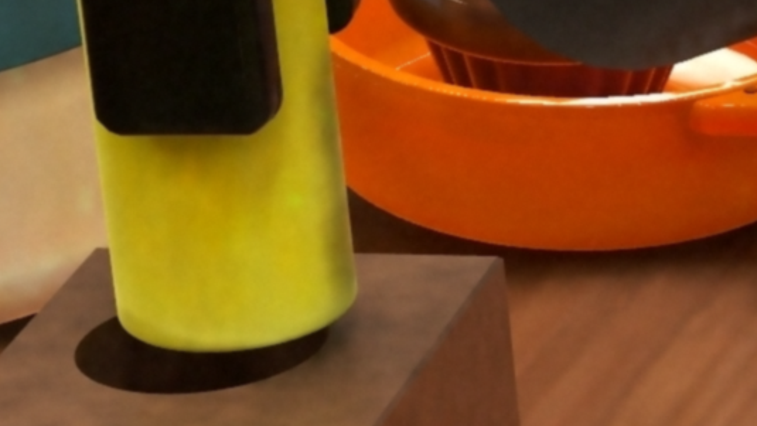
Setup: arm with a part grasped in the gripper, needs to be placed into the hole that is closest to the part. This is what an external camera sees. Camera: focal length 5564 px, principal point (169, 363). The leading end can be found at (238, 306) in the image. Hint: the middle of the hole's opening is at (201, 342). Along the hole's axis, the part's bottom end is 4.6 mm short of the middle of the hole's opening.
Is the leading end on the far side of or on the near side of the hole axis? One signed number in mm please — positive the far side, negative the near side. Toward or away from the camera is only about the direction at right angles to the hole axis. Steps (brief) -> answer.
Leading end at (238, 306), hole at (201, 342)
Gap along the axis ≈ 4.6 mm
Pushed straight in, it lands at (242, 339)
Its miss has a component of 2.7 px to the near side
Scale that way ≈ 3.05 px/mm
Offset = 2.7 / 3.05 = 0.9 mm
Answer: -0.9
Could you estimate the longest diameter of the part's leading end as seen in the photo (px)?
240
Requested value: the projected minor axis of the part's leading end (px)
91
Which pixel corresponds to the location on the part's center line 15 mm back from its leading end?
(224, 194)
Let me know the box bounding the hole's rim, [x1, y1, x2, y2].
[74, 292, 329, 394]
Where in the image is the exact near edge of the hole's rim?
(207, 391)
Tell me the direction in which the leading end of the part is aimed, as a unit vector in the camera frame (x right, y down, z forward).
[0.12, 0.92, 0.39]
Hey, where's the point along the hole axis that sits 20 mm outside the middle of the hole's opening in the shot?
(183, 193)
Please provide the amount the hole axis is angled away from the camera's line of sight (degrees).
68
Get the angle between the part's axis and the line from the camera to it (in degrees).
68
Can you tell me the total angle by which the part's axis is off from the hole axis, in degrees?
0
